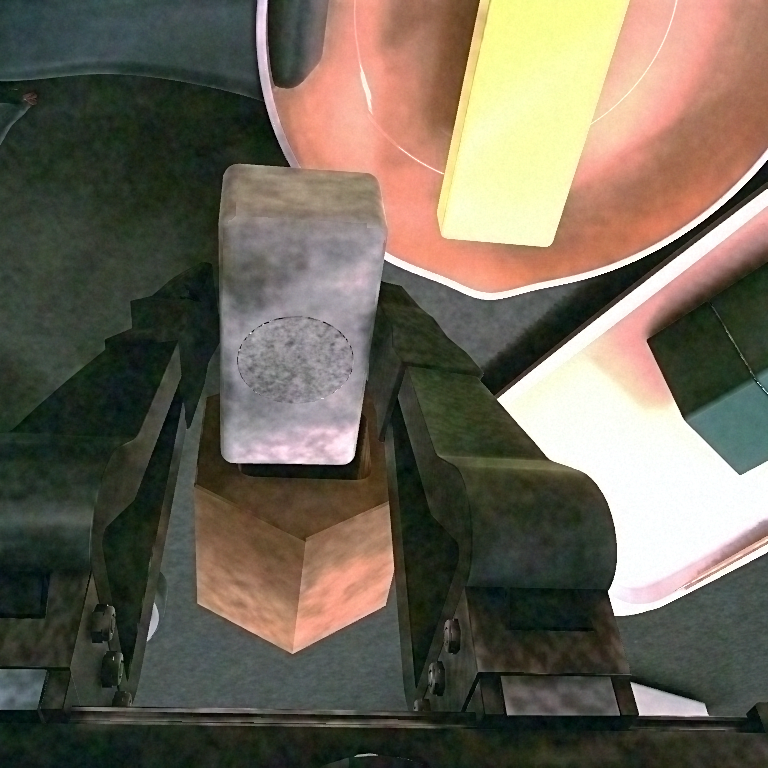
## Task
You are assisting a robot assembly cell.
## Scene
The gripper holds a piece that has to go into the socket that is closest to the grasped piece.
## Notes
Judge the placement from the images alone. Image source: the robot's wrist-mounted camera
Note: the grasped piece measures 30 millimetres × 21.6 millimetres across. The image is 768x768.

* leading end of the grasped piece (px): [287, 434]
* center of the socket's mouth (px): [305, 442]
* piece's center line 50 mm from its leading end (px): [300, 255]
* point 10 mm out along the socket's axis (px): [308, 412]
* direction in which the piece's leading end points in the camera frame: [-0.12, 0.73, 0.67]
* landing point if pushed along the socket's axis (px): [286, 446]
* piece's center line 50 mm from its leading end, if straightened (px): [302, 255]
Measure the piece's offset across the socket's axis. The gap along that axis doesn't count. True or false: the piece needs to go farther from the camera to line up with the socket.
True
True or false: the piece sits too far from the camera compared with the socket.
False
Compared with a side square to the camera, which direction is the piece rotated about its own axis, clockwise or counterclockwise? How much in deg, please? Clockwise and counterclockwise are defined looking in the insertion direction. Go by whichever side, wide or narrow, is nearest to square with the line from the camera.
counterclockwise, 3.2°
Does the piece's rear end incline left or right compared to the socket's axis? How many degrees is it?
left, 0.5°
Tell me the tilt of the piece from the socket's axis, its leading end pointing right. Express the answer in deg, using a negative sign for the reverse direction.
0.5
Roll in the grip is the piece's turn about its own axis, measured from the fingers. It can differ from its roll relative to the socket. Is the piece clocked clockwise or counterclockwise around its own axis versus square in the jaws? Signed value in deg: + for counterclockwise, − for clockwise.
1.1
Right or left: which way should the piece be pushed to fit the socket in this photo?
It should be pushed to the right.
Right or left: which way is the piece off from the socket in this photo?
It's off to the left.
